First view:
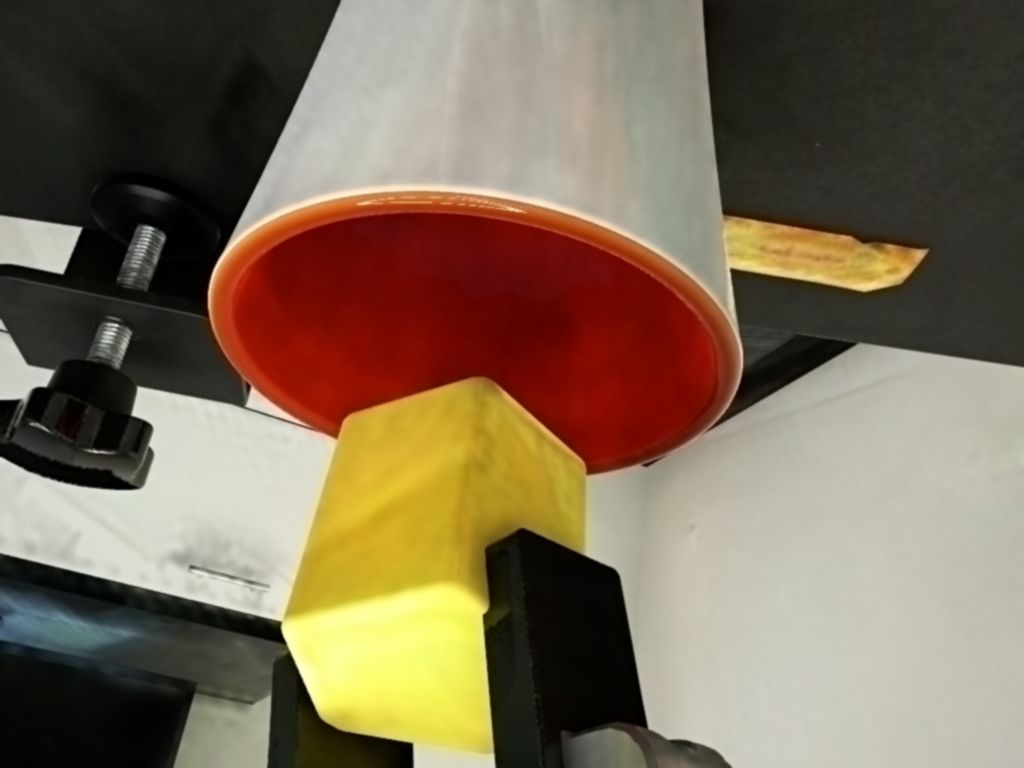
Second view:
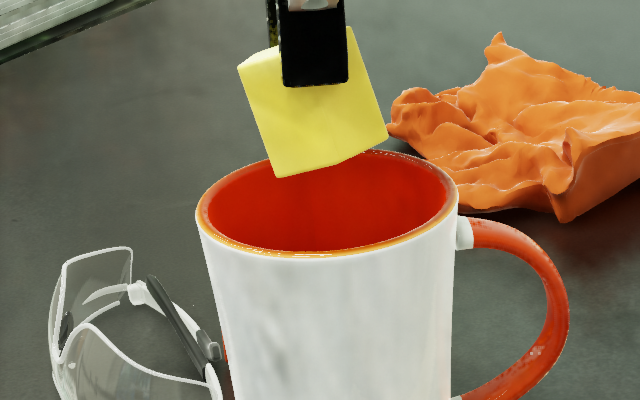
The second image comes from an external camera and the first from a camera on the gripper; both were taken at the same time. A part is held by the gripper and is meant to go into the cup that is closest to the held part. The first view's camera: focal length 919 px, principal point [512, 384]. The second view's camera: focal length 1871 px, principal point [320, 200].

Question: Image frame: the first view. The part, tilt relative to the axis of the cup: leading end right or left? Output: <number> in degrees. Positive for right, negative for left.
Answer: 0
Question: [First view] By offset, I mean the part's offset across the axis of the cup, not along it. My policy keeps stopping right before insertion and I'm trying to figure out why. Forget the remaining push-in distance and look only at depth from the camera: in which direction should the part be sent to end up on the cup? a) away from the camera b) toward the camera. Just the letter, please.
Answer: b
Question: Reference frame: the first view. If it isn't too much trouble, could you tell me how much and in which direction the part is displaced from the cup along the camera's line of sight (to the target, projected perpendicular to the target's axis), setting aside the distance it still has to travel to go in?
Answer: 3.7 mm away from the camera
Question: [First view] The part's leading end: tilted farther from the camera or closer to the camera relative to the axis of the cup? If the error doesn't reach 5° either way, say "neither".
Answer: farther
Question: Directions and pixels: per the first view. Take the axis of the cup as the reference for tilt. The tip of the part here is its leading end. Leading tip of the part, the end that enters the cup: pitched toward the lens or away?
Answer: Away
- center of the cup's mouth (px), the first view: [472, 374]
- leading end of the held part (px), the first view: [460, 467]
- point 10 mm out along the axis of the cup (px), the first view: [463, 425]
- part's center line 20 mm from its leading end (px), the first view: [445, 563]
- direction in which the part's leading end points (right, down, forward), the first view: [0.07, -0.65, 0.76]
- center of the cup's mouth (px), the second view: [326, 197]
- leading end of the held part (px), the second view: [331, 156]
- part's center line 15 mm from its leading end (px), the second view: [316, 114]
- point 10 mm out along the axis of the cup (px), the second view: [323, 170]
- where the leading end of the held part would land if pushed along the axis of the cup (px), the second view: [335, 199]
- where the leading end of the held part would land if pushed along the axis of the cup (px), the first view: [472, 384]
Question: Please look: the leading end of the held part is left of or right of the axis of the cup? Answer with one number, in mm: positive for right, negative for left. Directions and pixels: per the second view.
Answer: +3.0
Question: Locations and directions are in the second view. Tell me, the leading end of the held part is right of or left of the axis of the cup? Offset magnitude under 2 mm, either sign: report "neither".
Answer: right
